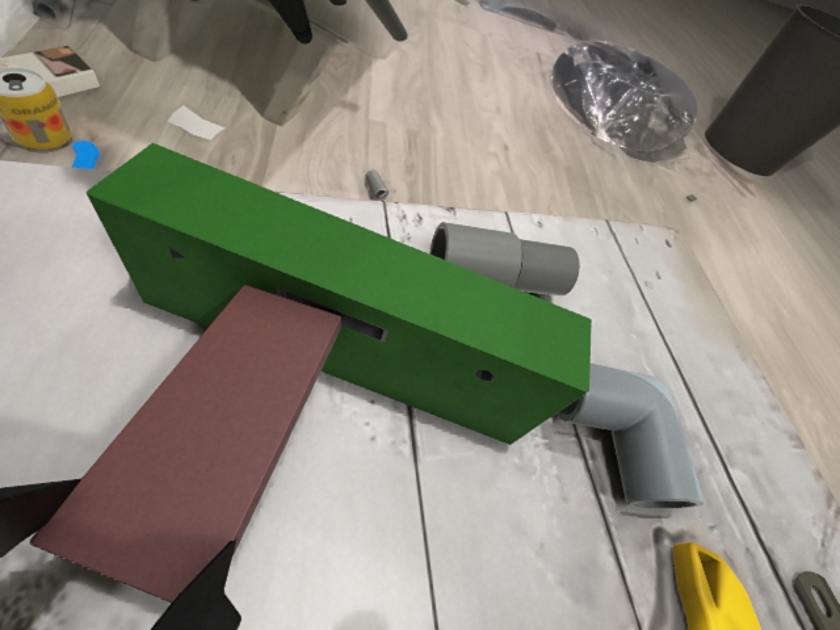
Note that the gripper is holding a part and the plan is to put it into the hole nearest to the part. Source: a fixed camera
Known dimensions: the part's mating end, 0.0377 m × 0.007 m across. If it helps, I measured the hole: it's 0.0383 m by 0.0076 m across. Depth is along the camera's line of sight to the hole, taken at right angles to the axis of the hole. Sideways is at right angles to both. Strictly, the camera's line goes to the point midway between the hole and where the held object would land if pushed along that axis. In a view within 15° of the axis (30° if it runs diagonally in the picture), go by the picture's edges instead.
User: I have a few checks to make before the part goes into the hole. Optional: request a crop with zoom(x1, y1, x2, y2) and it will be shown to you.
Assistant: zoom(0, 160, 470, 630)
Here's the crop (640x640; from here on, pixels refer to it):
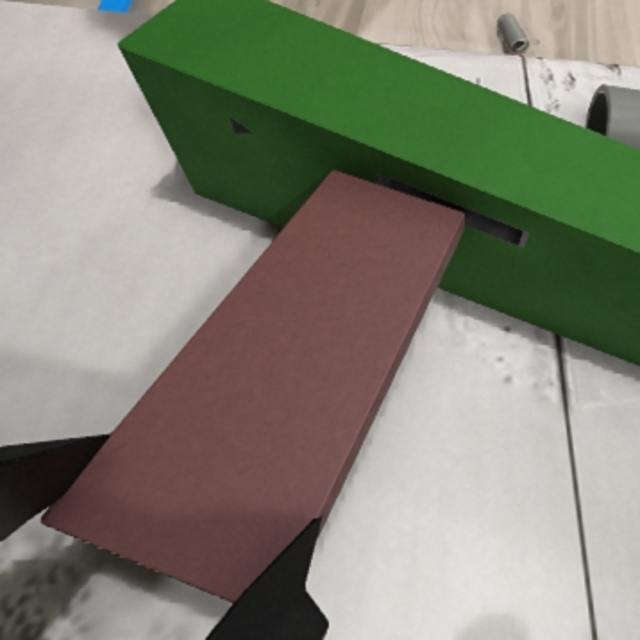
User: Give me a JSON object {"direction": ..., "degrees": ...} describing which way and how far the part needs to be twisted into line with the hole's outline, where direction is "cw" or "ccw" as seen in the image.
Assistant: {"direction": "cw", "degrees": 5.2}
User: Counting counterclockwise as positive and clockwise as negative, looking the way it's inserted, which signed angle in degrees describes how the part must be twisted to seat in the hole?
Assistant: -5.2°
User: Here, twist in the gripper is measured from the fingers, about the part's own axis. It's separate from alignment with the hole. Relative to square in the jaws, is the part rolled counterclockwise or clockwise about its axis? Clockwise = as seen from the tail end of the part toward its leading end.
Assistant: Counterclockwise
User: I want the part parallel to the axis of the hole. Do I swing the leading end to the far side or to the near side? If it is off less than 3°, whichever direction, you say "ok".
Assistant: ok
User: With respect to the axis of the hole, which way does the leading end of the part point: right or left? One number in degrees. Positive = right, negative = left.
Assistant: 0.5
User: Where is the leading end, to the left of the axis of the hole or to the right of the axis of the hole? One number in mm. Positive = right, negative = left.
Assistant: -12.9
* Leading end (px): (400, 198)
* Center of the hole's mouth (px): (452, 211)
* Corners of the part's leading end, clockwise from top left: (332, 167), (466, 212), (465, 228), (337, 185)
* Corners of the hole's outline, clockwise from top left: (382, 175), (523, 230), (518, 245), (383, 192)
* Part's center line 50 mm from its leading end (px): (284, 377)
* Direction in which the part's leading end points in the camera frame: [0.27, -0.74, 0.62]
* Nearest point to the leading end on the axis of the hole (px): (449, 216)
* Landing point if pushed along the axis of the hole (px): (403, 193)
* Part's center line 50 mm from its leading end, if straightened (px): (286, 379)
